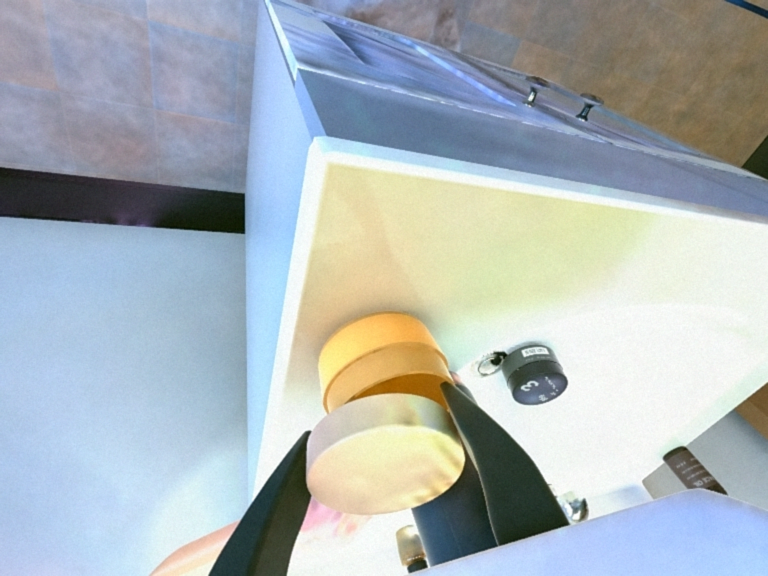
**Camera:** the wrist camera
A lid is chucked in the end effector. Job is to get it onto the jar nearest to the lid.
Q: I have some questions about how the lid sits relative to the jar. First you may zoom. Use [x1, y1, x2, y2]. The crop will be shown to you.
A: [180, 266, 490, 576]
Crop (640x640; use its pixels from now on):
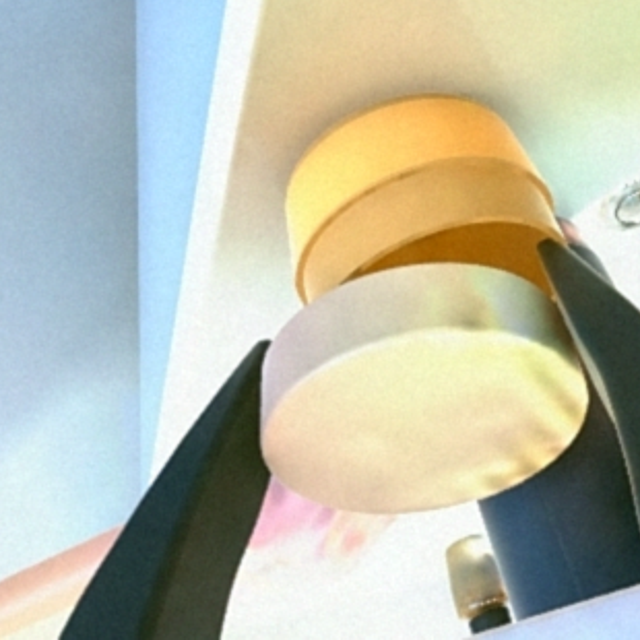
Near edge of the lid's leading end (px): (385, 268)
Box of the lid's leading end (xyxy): [262, 262, 567, 446]
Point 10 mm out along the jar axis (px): (461, 340)
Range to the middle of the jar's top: 20.9 cm
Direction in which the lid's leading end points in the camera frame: [-0.14, -0.58, 0.81]
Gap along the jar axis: 10.5 mm
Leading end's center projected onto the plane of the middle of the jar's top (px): (405, 325)
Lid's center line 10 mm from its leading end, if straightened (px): (430, 404)
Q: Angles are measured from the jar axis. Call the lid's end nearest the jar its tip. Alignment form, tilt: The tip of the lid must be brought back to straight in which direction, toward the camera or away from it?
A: The tip must be brought back 7° toward the camera.
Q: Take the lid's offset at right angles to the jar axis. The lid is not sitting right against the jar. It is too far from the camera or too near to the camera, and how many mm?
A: Too far from the camera, by 2.6 mm.
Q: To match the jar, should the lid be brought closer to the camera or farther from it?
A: Closer
